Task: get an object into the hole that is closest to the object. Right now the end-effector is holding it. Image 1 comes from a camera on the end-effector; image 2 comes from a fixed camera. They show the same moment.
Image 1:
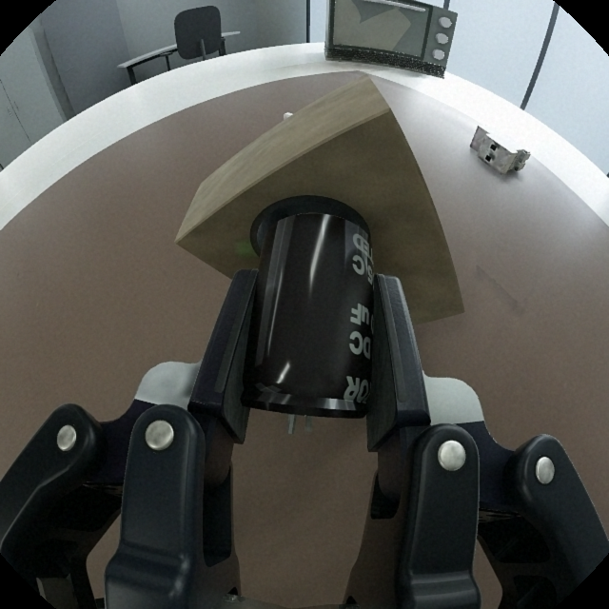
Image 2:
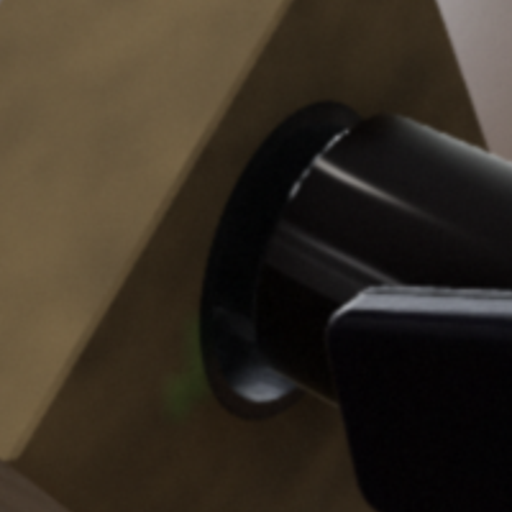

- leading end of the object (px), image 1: (318, 246)
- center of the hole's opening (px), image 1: (310, 242)
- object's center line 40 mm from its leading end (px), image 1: (303, 396)
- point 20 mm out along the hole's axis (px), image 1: (307, 302)
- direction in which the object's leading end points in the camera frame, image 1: [0.10, -0.93, 0.36]
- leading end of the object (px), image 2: (336, 244)
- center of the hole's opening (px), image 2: (299, 263)
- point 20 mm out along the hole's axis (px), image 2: (465, 316)
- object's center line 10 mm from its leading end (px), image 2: (414, 282)
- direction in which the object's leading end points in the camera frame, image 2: [-0.79, -0.40, 0.46]
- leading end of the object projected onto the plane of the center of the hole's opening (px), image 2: (311, 236)
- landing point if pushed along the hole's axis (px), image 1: (318, 237)
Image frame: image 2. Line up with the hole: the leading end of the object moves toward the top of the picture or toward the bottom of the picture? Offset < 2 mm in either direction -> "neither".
down
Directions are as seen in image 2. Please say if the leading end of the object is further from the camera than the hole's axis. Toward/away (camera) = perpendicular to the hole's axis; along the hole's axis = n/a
yes
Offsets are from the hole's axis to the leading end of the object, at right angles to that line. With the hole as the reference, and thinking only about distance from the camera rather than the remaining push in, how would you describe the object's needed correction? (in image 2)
Closer to the camera
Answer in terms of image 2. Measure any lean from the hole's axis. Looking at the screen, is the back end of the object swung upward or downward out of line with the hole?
downward
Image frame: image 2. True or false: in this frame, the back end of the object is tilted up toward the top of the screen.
False
